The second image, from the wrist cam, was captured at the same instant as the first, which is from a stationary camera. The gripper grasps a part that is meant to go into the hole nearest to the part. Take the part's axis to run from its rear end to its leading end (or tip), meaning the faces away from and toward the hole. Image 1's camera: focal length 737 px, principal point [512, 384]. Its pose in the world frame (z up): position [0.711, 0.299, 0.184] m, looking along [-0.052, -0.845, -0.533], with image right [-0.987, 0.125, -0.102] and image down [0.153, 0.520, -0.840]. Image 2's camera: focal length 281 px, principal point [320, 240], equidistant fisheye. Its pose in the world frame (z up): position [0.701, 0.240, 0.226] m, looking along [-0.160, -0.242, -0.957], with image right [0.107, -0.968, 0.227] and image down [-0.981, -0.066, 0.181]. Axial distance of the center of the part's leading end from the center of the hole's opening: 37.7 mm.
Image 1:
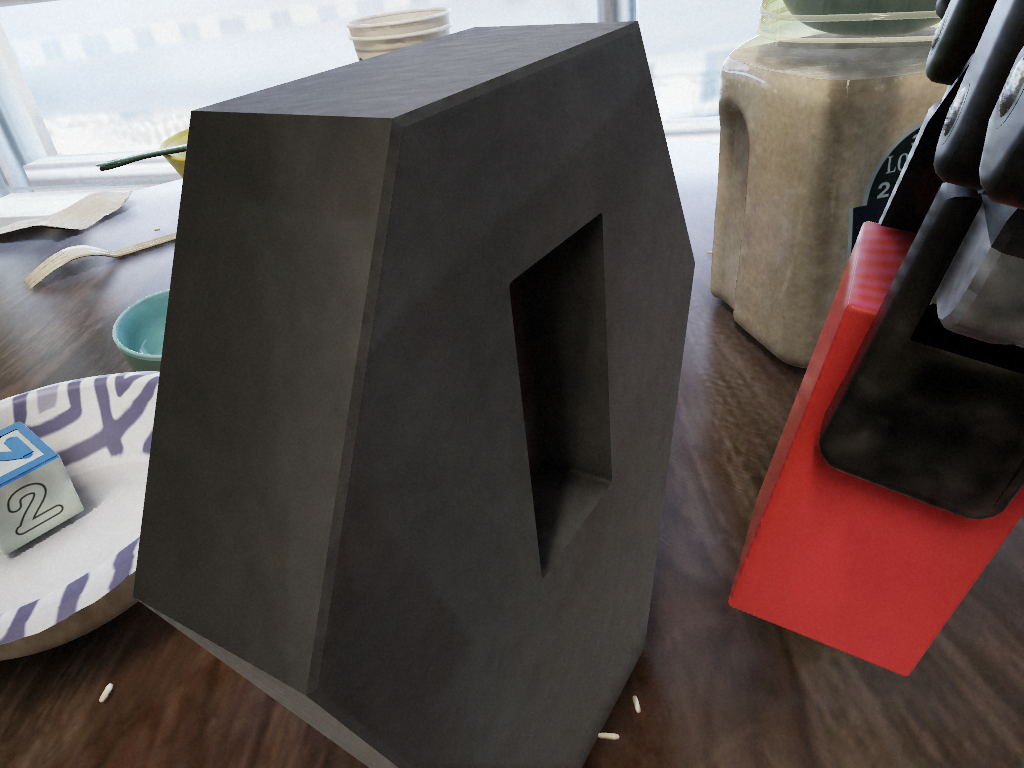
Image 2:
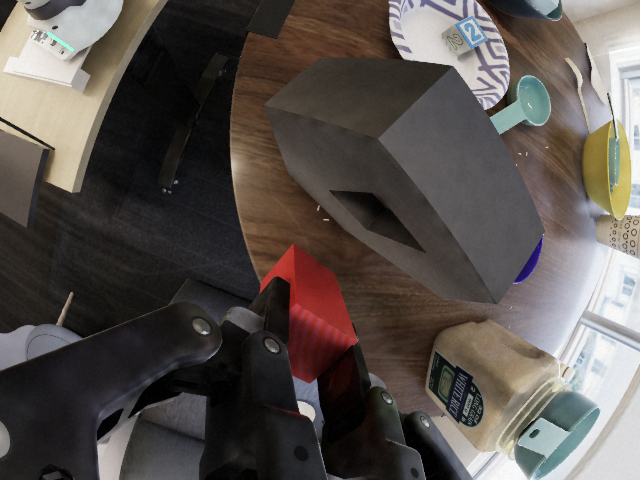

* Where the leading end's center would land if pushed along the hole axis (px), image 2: [378, 222]
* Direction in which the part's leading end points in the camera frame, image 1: [-0.90, -0.31, 0.30]
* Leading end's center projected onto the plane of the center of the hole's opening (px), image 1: [579, 377]
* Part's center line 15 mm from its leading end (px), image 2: [299, 307]
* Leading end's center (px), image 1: [790, 424]
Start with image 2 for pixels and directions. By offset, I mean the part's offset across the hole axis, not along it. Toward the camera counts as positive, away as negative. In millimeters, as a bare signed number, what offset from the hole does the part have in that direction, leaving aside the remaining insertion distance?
1.6
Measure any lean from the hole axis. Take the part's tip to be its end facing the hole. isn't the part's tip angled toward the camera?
yes
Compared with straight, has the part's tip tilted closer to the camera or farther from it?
Closer to the camera.
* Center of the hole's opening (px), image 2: [369, 216]
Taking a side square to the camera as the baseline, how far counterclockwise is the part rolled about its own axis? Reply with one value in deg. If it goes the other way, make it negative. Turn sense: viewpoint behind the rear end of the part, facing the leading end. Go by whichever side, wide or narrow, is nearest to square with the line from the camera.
-23
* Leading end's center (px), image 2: [320, 284]
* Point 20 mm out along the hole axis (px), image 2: [340, 248]
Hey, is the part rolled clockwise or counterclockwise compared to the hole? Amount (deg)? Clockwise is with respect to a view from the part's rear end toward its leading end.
0°
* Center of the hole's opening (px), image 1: [570, 403]
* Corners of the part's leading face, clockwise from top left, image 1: [864, 217], [846, 304], [725, 607], [757, 496]
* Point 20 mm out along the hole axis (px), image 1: [675, 428]
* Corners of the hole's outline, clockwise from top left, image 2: [328, 190], [376, 193], [427, 253], [366, 229]
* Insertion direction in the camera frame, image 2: [0.69, -0.73, 0.03]
